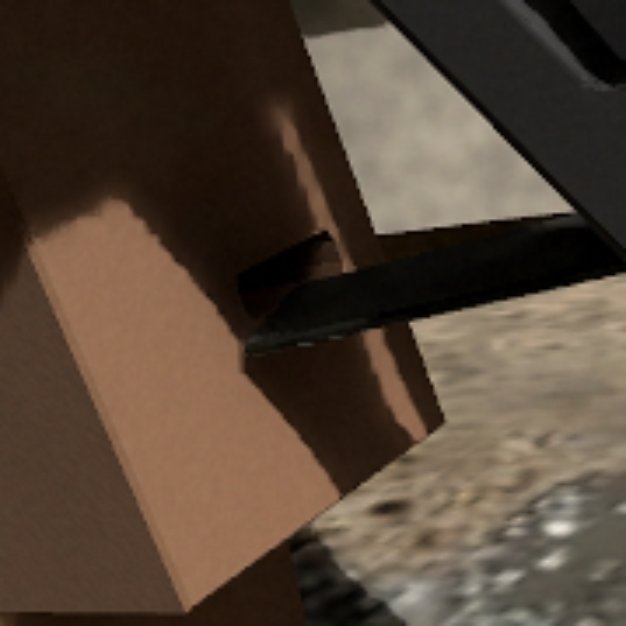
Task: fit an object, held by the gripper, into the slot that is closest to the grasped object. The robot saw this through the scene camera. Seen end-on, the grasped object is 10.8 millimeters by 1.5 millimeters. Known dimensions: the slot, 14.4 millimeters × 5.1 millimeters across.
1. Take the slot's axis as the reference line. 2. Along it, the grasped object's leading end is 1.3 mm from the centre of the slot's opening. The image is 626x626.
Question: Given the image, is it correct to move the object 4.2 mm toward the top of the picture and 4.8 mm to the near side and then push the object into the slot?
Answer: No. That move goes the wrong way. Swing the object's rear end 3 degrees toward the bottom of the picture and 4 degrees to the near side, pivoting on its leading end. Twist it 14 degrees clockwise, as seen from its rear end. Shift the object 4.2 mm toward the top of the picture and 4.8 mm to the far side. Then guide it straight in.
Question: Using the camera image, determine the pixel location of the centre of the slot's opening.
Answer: (291, 274)
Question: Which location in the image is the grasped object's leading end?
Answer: (272, 321)
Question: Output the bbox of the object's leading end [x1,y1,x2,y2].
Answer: [240, 286, 301, 357]
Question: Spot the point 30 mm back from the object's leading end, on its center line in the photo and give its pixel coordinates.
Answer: (515, 262)
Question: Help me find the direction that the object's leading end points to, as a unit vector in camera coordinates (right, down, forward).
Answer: [-0.83, 0.17, 0.54]
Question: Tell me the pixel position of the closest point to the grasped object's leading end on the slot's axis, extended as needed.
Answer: (300, 272)
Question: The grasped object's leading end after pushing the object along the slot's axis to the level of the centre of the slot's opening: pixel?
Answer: (263, 322)
